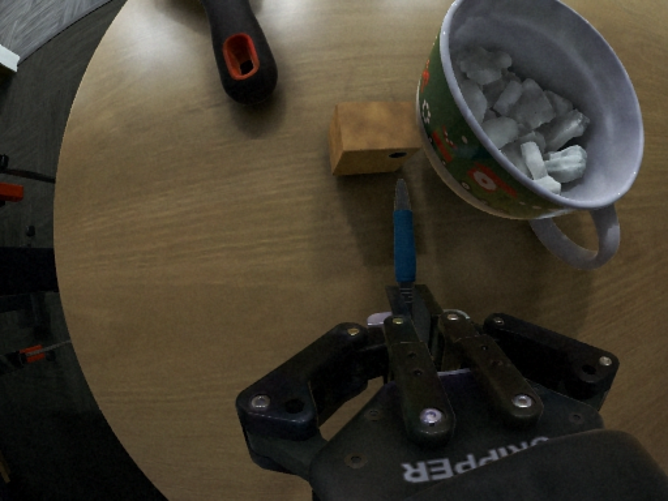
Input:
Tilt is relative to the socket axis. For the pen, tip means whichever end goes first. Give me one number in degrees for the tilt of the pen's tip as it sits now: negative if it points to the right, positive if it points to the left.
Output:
-5°
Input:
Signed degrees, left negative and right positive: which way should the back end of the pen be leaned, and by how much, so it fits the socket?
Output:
+5°
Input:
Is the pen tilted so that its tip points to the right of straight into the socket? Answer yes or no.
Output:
yes
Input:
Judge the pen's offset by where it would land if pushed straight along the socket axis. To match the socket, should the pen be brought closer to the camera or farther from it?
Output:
Closer
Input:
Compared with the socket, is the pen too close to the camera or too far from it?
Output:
Too far
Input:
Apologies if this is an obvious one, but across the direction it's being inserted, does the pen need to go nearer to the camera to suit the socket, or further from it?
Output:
nearer
